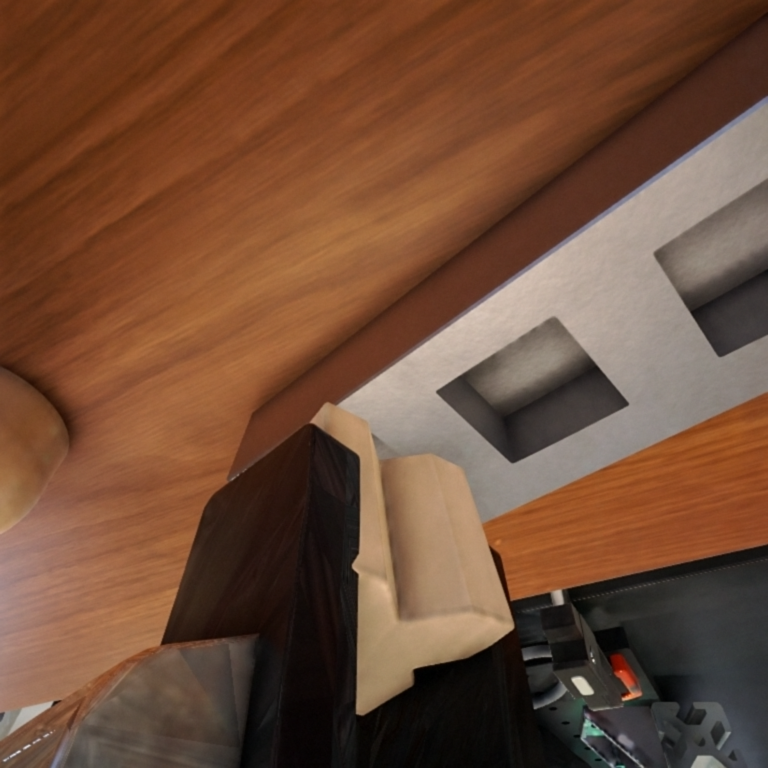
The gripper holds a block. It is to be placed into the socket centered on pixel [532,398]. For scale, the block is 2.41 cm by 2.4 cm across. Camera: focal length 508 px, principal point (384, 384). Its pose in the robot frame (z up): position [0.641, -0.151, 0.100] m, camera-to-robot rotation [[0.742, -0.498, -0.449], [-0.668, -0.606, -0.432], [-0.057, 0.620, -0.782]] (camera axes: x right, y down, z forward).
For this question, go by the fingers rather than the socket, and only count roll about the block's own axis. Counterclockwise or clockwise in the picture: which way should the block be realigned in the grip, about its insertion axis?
clockwise
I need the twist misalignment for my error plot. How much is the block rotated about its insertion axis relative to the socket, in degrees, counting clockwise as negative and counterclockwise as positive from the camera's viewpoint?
11°
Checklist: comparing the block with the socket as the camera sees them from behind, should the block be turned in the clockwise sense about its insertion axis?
Yes
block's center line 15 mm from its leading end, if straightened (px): (339, 581)
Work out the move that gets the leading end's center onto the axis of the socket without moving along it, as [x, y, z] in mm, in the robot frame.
[21.2, -23.6, 0.0]
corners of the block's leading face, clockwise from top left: (327, 397), (464, 468), (371, 558), (240, 508)
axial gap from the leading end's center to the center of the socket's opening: 26.6 mm
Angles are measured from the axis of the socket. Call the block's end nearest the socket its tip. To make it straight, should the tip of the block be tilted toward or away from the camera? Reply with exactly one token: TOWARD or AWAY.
TOWARD
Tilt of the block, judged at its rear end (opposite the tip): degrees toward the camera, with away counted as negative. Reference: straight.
3°
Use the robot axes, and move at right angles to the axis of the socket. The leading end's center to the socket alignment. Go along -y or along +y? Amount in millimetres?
23.6 mm -y
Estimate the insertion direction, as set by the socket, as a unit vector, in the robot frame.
[0.00, 0.00, -1.00]
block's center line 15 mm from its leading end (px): (357, 576)
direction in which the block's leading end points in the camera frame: [-0.10, -0.56, 0.82]
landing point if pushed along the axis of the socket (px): (367, 378)
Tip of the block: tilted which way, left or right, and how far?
9° to the left
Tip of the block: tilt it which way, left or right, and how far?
9° to the right
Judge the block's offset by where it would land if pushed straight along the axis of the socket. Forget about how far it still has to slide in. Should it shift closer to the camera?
No
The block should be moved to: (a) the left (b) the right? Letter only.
b
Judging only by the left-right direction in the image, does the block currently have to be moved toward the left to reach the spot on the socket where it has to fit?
No
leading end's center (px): (352, 488)
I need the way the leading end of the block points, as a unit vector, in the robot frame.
[-0.16, 0.05, -0.99]
